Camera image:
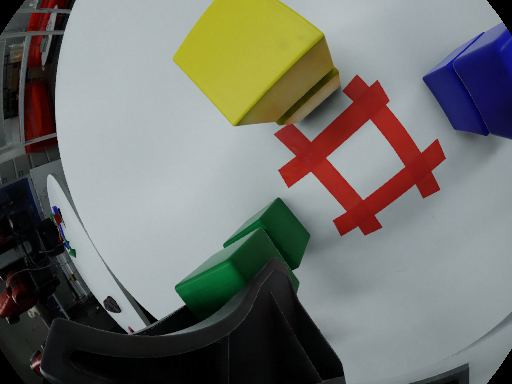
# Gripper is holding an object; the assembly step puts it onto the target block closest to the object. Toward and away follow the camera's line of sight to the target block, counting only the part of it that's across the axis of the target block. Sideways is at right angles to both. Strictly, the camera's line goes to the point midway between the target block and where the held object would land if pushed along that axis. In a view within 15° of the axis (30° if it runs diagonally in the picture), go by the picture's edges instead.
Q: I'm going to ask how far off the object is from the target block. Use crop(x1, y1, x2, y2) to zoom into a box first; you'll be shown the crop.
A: crop(190, 200, 330, 340)
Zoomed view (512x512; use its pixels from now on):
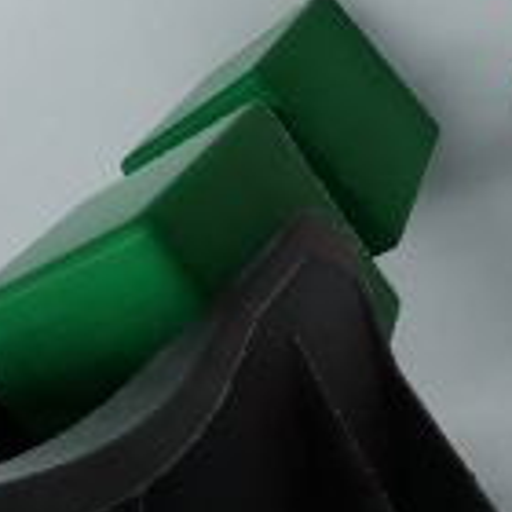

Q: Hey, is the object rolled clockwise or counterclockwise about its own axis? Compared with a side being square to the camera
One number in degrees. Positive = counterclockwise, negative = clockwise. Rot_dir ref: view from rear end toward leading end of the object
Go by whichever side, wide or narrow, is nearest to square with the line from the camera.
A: -24

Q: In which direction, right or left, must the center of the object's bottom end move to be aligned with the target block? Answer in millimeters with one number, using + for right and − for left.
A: -3.1

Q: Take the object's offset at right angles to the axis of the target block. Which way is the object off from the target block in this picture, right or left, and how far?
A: Right, 3.1 mm

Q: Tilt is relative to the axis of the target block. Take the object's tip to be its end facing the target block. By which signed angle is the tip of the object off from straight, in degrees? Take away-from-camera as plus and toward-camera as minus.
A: +12°

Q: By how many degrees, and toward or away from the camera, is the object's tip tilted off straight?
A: 12 degrees, away from the camera.

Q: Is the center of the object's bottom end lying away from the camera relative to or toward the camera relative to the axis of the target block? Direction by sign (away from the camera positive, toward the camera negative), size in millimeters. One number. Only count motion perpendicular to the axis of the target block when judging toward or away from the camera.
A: -5.6

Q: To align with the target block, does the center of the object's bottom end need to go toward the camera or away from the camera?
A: away

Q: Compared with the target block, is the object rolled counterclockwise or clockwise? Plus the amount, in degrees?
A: clockwise, 4°

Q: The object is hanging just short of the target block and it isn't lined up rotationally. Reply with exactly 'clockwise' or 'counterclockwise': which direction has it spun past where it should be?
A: clockwise
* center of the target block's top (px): x=248, y=209
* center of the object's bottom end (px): x=236, y=252
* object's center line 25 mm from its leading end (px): x=186, y=321
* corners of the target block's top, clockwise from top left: x=114, y=169, x=249, y=74, x=400, y=249, x=246, y=314
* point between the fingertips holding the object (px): x=205, y=277
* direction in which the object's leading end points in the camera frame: [0.34, -0.17, 0.93]
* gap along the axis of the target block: 17.5 mm
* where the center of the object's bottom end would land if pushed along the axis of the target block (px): x=269, y=202
